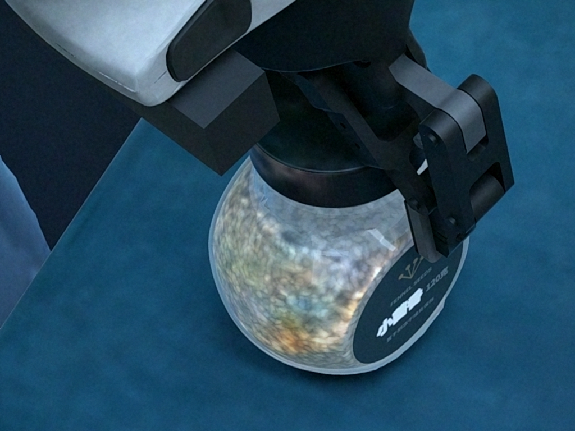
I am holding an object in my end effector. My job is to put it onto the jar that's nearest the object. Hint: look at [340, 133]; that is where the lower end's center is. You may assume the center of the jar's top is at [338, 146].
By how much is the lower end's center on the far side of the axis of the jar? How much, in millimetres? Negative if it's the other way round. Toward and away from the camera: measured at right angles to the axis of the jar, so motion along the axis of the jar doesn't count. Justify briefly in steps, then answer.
Lower end at [340, 133], jar at [338, 146]
Gap along the axis ≈ 5.7 mm
Pushed straight on, it lands at [340, 143]
Its miss has a component of 2.6 px away from the camera
Scale that way ≈ 2.24 px/mm
Offset = 2.6 / 2.24 = 1.2 mm
Answer: 1.2
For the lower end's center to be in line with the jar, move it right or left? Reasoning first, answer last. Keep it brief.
Lower end at [340, 133], jar at [338, 146]
Gap along the axis ≈ 5.7 mm
Pushed straight on, it lands at [340, 143]
Its miss has a component of 2.4 px right
Scale that way ≈ 2.85 px/mm
Offset = 2.4 / 2.85 = 0.8 mm
Answer: left
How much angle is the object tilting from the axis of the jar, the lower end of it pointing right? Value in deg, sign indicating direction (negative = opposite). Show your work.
Lower end at [340, 133]
10 mm back along its center line: [337, 115]
If it were straight, that would be at [340, 115]
The difference has a component of 2.6 px left
At about 2.89 px/mm, that's 2.6 / 2.89 = 0.9 mm
Its upper end leans asin(0.9 / 10) = 5° that way, so its lower end points right
Answer: 5
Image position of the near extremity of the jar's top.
[339, 216]
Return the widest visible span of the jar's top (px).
172 px
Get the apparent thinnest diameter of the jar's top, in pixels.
136 px
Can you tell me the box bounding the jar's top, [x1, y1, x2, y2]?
[252, 79, 424, 215]
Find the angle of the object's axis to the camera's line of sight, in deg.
38°
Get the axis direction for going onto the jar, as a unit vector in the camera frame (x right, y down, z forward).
[0.03, 0.59, 0.81]
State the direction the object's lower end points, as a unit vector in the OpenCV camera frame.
[0.12, 0.59, 0.80]
